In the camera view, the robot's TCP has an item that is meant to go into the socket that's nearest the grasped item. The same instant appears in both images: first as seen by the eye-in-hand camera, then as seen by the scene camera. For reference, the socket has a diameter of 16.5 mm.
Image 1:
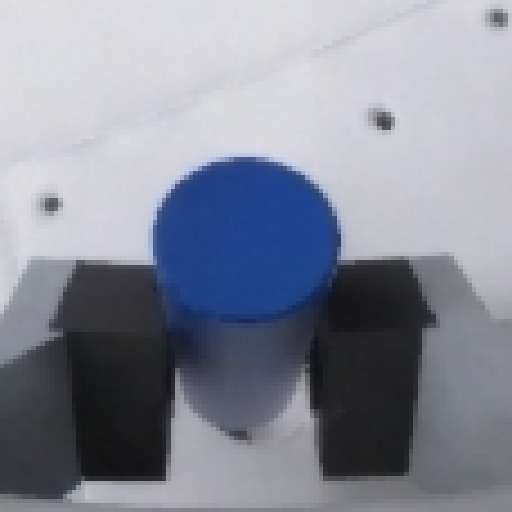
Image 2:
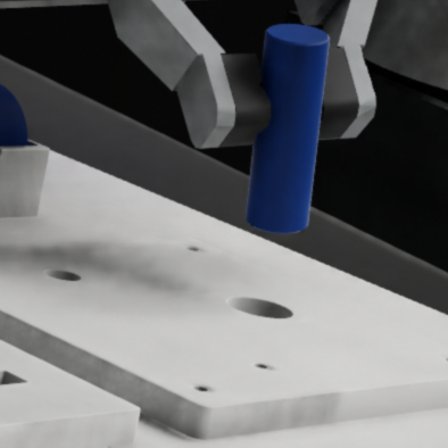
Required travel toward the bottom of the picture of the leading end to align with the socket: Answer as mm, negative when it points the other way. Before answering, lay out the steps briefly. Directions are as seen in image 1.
Leading end at (238, 376), socket at (258, 393)
Gap along the axis ≈ 21.9 mm
Pushed straight in, it lands at (258, 396)
Its miss has a component of 2.8 px toward the bottom of the picture
Scale that way ≈ 5.99 px/mm
Offset = 2.8 / 5.99 = 0.5 mm
Answer: -0.5

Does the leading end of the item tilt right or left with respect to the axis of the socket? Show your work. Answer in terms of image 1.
Leading end at (238, 376)
30 mm back along its center line: (242, 307)
If it were straight, that would be at (196, 332)
The difference has a component of 45.2 px right
At about 9.89 px/mm, that's 45.2 / 9.89 = 4.6 mm
Its back end leans asin(4.6 / 30) = 9° that way, so its leading end points left
Answer: Left

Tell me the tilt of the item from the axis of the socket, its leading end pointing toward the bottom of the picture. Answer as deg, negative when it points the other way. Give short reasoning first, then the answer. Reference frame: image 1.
Leading end at (238, 376)
30 mm back along its center line: (242, 307)
If it were straight, that would be at (196, 332)
The difference has a component of 25.1 px toward the top of the picture
At about 9.26 px/mm, that's 25.1 / 9.26 = 2.7 mm
Its back end leans asin(2.7 / 30) = 5° that way, so its leading end points toward the bottom of the picture
Answer: 5
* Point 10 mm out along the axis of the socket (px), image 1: (249, 384)
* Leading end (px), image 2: (276, 222)
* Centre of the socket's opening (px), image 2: (259, 307)
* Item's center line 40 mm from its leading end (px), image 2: (293, 68)
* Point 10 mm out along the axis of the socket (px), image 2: (267, 268)
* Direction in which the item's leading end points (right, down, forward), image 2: [-0.10, 0.93, 0.36]
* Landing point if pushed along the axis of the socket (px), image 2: (258, 306)

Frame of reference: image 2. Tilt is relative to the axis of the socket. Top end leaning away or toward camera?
toward
